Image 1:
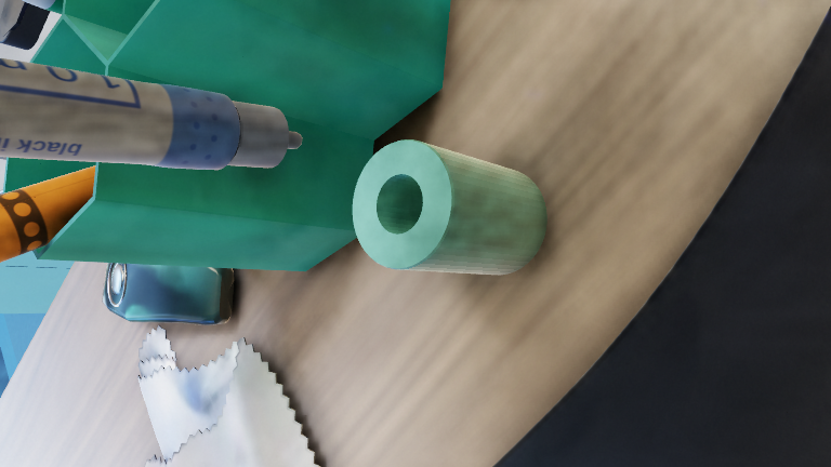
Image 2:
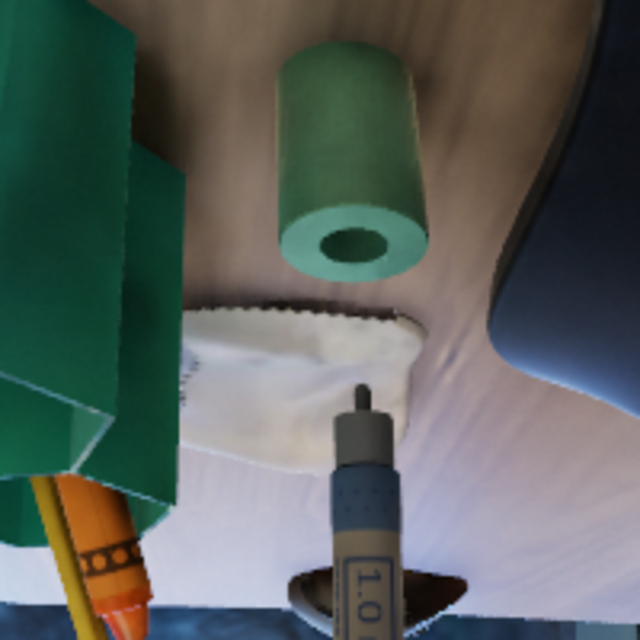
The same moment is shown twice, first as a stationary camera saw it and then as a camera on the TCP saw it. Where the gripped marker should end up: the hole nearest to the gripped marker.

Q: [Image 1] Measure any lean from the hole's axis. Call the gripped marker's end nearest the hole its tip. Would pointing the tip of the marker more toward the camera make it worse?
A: Yes
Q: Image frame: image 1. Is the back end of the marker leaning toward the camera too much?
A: No
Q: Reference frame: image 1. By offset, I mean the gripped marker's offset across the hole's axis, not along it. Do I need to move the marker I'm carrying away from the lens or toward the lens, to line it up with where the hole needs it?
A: I need to move it away from the lens.
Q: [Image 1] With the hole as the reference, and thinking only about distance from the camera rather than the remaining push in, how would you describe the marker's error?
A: Closer to the camera than the target
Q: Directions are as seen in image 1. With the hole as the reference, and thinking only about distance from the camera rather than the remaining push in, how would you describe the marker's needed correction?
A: Further from the camera
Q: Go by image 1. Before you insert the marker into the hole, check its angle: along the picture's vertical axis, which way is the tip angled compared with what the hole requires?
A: Up
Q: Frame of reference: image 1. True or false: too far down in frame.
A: False
